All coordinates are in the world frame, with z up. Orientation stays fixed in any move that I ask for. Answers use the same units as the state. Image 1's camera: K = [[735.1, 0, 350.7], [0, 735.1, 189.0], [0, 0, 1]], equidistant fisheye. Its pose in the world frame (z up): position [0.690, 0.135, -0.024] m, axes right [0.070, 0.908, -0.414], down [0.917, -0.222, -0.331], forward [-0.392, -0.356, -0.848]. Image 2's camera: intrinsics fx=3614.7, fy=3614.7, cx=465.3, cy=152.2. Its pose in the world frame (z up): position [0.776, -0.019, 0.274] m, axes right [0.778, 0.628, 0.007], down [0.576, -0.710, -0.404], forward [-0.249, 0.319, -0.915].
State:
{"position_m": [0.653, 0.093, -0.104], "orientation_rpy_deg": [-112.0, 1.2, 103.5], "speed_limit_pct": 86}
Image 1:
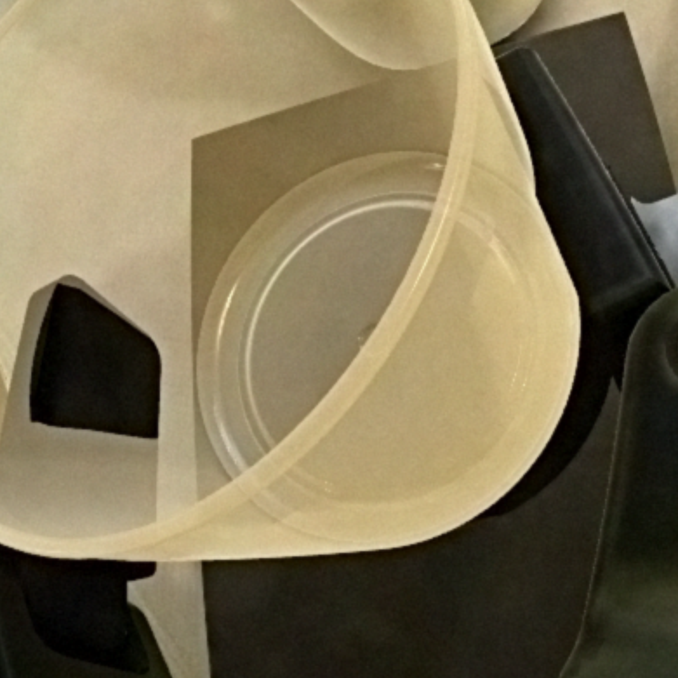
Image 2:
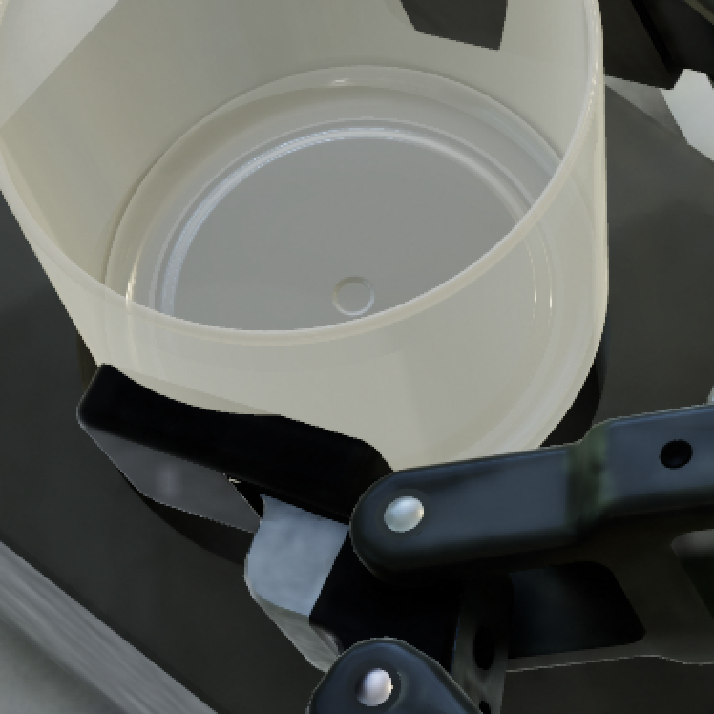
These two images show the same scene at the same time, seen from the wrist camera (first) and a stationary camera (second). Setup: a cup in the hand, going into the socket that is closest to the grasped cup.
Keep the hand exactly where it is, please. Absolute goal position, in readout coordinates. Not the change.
[0.653, 0.093, -0.104]
